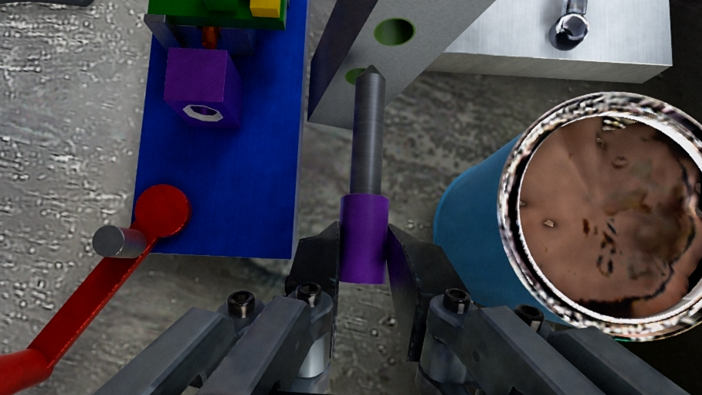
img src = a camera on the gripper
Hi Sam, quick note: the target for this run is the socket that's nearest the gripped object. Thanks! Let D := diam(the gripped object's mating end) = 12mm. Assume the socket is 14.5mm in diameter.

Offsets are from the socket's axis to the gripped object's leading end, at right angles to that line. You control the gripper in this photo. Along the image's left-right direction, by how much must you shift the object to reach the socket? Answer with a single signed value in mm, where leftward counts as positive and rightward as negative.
-8.4 mm
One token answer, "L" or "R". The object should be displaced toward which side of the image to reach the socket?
R
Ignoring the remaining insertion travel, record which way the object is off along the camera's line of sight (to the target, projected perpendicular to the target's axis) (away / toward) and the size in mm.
Away, 3.6 mm
